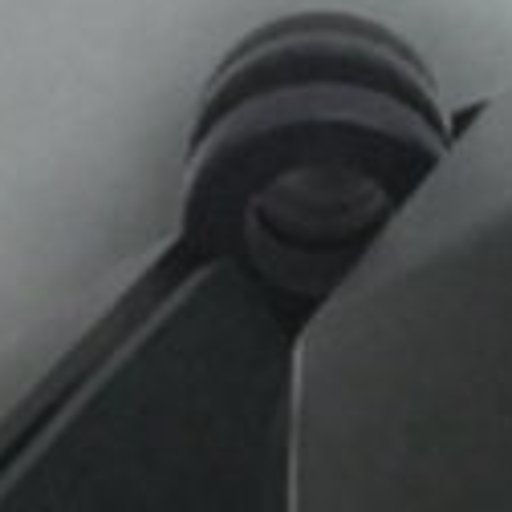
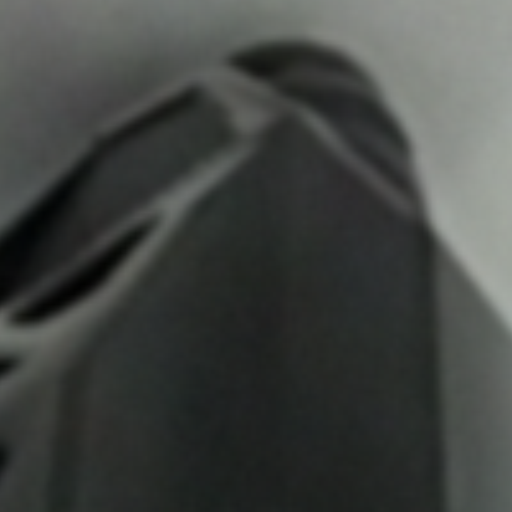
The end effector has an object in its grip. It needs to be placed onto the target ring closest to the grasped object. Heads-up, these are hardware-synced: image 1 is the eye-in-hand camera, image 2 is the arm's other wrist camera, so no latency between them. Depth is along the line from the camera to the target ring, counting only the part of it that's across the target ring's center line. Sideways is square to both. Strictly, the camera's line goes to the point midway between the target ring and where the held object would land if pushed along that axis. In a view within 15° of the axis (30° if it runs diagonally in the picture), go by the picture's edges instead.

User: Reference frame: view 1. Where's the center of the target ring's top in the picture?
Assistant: (320, 174)

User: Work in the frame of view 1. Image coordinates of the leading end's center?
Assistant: (321, 192)

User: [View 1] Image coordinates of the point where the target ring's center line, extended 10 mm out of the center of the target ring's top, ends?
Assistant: (311, 290)

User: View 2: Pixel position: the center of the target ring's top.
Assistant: (306, 190)

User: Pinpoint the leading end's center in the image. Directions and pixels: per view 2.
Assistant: (314, 212)

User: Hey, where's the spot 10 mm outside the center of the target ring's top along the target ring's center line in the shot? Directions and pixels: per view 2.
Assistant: (358, 314)

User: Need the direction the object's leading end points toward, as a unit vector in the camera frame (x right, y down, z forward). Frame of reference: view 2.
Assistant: [0.08, -0.41, 0.91]

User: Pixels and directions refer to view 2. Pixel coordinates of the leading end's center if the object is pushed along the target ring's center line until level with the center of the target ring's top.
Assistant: (306, 192)

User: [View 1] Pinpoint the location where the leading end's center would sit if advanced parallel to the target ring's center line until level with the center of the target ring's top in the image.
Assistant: (322, 174)

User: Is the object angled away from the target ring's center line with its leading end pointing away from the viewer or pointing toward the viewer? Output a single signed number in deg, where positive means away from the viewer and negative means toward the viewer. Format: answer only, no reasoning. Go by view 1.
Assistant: -13

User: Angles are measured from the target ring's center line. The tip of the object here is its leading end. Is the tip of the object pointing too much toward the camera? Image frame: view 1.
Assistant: Yes

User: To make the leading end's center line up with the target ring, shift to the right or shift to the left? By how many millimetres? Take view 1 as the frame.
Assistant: Left, 0.1 mm
